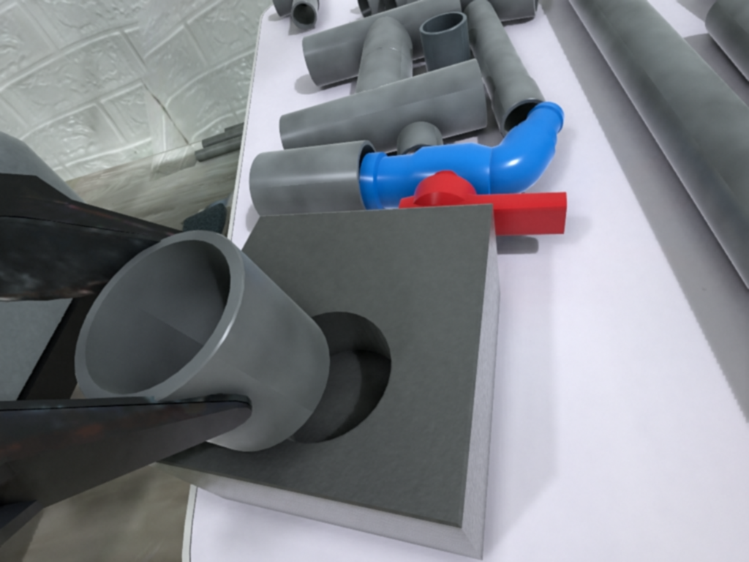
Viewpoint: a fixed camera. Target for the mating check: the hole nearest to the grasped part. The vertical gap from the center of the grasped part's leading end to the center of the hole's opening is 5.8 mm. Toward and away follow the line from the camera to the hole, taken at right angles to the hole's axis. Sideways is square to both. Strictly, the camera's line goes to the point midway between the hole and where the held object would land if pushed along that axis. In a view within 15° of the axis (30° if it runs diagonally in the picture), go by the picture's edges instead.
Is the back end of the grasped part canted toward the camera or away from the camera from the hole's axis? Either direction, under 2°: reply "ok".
Toward
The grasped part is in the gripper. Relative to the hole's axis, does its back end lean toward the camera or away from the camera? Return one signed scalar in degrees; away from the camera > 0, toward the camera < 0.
-3
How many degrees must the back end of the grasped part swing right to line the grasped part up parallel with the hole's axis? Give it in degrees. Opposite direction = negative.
7
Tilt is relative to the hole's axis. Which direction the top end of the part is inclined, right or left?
It is inclined to the left.
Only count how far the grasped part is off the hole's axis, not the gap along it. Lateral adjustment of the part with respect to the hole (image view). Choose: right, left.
Right
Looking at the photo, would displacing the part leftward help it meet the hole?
No
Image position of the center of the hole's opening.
(322,370)
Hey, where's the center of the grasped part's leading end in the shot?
(264,374)
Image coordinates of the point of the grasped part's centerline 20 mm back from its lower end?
(207,340)
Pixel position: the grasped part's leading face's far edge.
(230,334)
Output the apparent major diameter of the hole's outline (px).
147 px
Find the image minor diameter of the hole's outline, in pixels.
117 px
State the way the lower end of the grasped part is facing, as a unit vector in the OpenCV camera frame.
[0.33, 0.50, 0.80]
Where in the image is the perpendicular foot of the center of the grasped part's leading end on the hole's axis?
(312,358)
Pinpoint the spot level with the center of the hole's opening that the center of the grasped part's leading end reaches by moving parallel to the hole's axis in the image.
(275,385)
